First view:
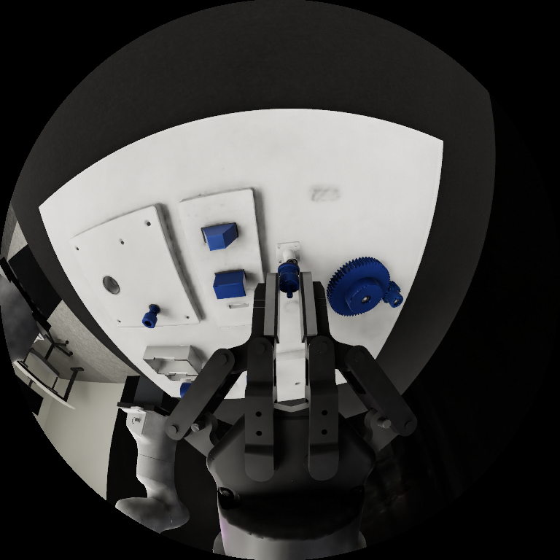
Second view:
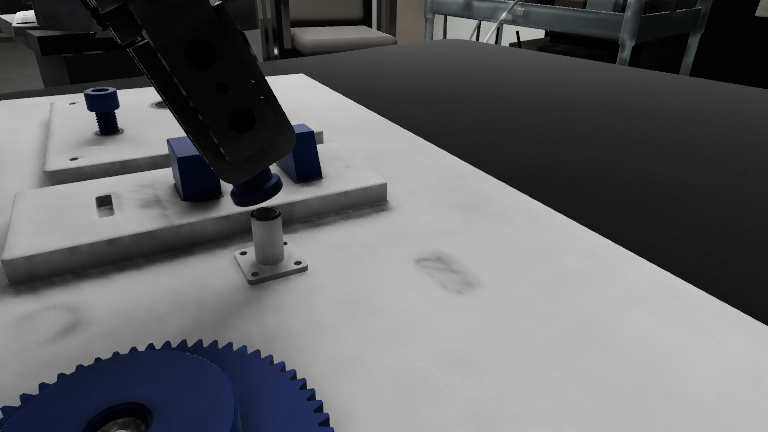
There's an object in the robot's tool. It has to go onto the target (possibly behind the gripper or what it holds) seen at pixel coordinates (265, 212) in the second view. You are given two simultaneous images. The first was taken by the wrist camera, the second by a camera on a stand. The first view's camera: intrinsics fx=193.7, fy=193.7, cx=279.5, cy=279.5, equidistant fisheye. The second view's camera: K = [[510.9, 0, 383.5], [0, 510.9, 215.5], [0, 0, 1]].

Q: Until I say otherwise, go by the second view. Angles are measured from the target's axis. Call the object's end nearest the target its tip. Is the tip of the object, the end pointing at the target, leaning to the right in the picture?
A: Yes
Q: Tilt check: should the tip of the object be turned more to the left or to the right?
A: left
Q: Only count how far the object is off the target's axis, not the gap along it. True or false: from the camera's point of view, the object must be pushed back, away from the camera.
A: False
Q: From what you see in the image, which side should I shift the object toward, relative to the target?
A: The right
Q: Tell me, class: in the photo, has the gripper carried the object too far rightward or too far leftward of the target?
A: It has carried it too far leftward.
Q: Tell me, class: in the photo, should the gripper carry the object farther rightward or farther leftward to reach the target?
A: It should carry it farther rightward.
